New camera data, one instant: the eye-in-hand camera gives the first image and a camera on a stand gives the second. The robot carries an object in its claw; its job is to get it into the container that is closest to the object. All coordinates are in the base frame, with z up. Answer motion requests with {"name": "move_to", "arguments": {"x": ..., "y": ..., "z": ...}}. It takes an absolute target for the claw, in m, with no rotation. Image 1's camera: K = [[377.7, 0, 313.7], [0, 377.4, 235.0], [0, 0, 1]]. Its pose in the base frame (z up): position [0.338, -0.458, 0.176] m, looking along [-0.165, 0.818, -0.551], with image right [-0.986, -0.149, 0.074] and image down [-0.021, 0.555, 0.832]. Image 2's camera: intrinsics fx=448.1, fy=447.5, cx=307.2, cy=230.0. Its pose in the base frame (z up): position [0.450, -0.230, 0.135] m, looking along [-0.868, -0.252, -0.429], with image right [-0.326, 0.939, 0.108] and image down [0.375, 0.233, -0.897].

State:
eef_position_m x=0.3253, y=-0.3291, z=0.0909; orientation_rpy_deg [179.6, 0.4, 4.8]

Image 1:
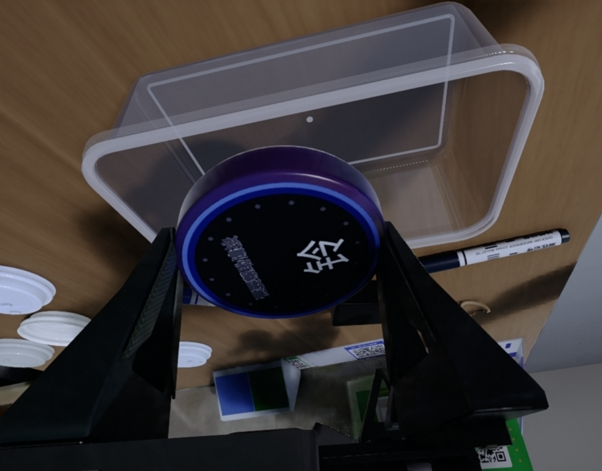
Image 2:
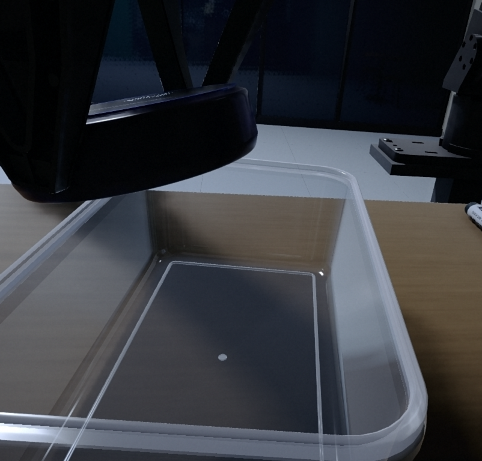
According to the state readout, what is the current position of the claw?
x=0.3253, y=-0.3291, z=0.0909
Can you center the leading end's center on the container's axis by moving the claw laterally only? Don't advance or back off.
{"name": "move_to", "arguments": {"x": 0.3040, "y": -0.3091, "z": 0.0909}}
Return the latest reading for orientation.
[179.6, 0.4, 4.8]
